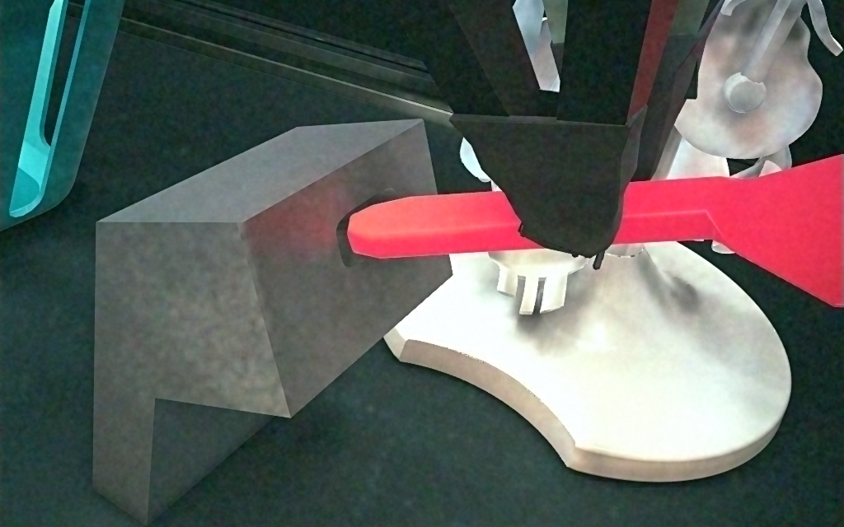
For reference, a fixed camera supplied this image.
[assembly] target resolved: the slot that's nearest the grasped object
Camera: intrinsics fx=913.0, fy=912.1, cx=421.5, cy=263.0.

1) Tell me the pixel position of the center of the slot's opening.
(370, 226)

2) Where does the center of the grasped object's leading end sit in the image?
(357, 227)

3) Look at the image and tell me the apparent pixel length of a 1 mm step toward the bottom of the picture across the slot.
4.9

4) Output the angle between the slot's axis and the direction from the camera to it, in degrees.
55

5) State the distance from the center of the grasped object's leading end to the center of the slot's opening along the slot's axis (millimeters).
2

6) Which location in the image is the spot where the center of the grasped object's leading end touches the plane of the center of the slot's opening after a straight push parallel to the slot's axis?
(348, 227)

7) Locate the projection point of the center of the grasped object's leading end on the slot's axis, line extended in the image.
(379, 227)

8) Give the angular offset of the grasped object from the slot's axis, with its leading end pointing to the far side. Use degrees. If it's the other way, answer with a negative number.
0

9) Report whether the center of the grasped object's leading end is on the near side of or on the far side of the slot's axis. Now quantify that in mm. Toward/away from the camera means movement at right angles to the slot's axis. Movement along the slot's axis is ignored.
8 mm to the near side

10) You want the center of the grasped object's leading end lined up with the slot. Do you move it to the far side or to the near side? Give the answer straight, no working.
Far side

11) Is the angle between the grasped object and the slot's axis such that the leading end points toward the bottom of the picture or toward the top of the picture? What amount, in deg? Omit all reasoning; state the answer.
1° down

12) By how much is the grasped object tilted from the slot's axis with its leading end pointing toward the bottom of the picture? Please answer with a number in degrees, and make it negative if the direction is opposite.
1

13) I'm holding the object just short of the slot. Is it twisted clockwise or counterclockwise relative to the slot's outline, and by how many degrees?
Counterclockwise, 5 degrees.

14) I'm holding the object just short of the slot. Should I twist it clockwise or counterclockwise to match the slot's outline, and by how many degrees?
Clockwise, 5 degrees.
